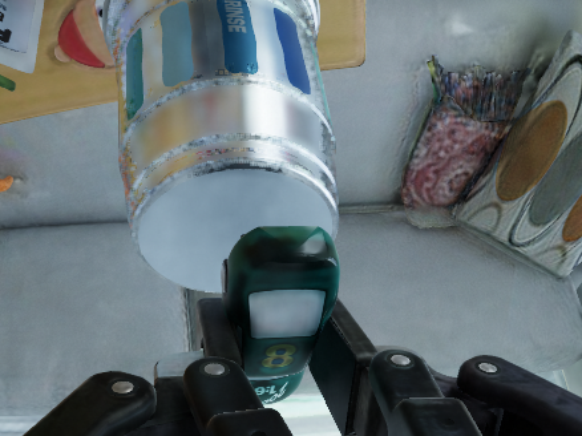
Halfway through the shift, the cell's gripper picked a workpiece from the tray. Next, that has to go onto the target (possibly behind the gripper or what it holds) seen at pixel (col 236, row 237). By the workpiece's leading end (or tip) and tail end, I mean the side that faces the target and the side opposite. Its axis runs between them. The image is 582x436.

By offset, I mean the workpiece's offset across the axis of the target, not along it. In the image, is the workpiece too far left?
No
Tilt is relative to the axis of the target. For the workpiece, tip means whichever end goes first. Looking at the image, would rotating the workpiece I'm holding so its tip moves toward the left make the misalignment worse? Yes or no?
Yes
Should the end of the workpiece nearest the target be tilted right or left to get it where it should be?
right
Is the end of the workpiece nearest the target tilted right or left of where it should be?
left
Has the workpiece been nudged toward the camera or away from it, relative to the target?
Toward it
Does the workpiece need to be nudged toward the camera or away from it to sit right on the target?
Away from it
